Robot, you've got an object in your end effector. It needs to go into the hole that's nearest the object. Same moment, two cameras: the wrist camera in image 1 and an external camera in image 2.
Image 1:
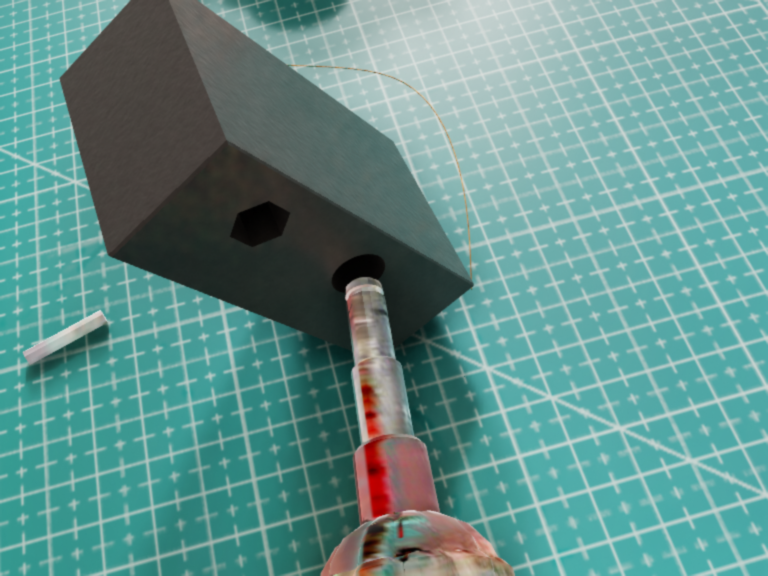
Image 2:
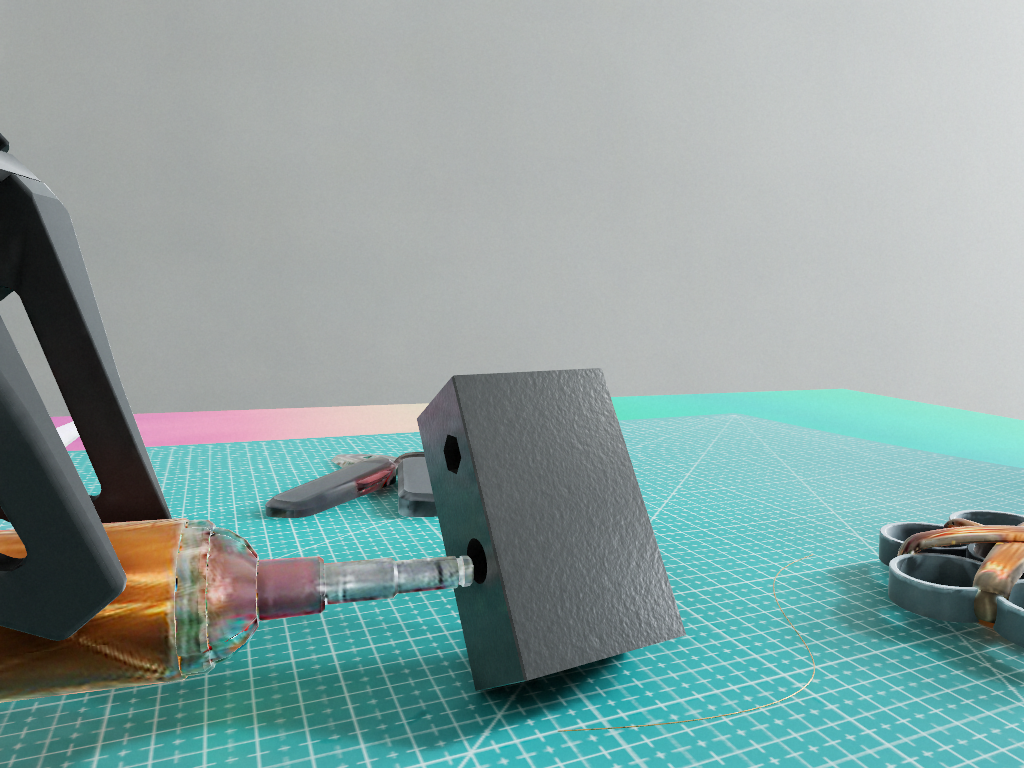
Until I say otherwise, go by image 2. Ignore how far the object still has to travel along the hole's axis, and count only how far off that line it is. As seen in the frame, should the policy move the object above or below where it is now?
Above

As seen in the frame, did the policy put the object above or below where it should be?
Below

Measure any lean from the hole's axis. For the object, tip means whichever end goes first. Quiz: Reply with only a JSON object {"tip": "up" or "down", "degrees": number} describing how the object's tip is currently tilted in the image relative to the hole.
{"tip": "down", "degrees": 5}

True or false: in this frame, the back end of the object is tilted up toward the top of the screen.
True

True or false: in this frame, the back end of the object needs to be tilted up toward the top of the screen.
False

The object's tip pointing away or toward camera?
toward

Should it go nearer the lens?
Yes
